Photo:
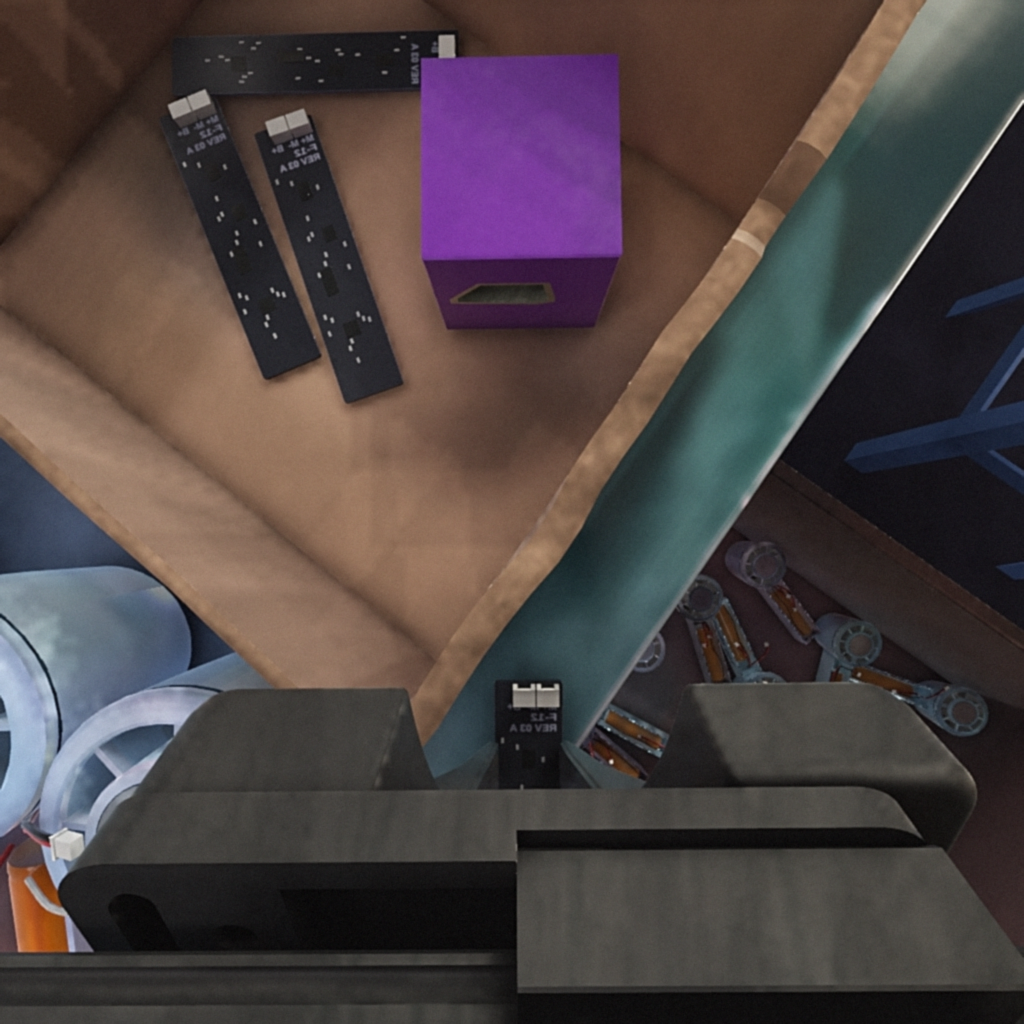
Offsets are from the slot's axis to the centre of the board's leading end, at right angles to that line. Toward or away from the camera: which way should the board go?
Toward the camera

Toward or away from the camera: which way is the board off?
Away from the camera

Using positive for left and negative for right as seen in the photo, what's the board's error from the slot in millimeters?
-6.2 mm

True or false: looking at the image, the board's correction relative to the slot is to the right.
False

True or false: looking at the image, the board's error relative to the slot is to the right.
True

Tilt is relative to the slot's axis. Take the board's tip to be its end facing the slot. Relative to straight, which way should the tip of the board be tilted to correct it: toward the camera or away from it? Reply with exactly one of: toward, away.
away

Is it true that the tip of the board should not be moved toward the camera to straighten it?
Yes
